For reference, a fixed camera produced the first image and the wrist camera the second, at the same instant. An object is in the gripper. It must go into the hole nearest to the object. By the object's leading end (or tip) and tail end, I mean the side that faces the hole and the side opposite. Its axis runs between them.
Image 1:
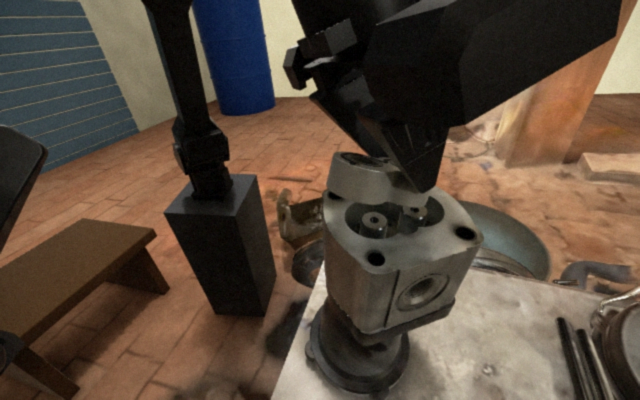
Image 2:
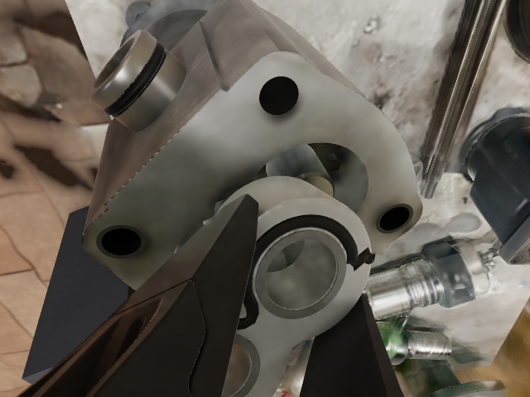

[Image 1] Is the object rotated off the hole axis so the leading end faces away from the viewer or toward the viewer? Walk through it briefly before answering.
Leading end at [376, 193]
20 mm back along its center line: [385, 166]
If it were straight, that would be at [380, 169]
The difference has a component of 5.1 px away from the viewer
At about 0.79 px/mm, that's 5.1 / 0.79 = 6.5 mm
Its tail end leans asin(6.5 / 20) = 19° that way, so its leading end points toward the viewer
Answer: toward

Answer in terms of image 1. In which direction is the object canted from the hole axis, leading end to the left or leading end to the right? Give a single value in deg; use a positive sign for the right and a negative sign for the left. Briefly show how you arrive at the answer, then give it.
Leading end at [376, 193]
20 mm back along its center line: [385, 166]
If it were straight, that would be at [380, 169]
The difference has a component of 4.5 px to the right
At about 1.54 px/mm, that's 4.5 / 1.54 = 2.9 mm
Its tail end leans asin(2.9 / 20) = 8° that way, so its leading end points to the left
Answer: -8

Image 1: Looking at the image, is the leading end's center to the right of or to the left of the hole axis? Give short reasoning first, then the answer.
Leading end at [376, 193], hole at [394, 212]
Gap along the axis ≈ 16.2 mm
Pushed straight in, it lands at [374, 211]
Its miss has a component of 20.1 px to the left
Scale that way ≈ 1.4 px/mm
Offset = 20.1 / 1.4 = 14.4 mm
Answer: left
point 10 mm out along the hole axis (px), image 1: [396, 201]
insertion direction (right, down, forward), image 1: [0.02, 0.78, 0.62]
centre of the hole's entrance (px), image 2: [269, 229]
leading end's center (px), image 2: [236, 281]
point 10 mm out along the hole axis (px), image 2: [276, 251]
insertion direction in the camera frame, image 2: [-0.22, -0.61, 0.76]
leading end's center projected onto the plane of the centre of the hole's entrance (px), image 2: [229, 244]

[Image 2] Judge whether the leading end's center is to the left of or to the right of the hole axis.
left

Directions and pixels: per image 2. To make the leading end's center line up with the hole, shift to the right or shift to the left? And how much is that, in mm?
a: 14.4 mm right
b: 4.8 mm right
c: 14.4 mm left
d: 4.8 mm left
a
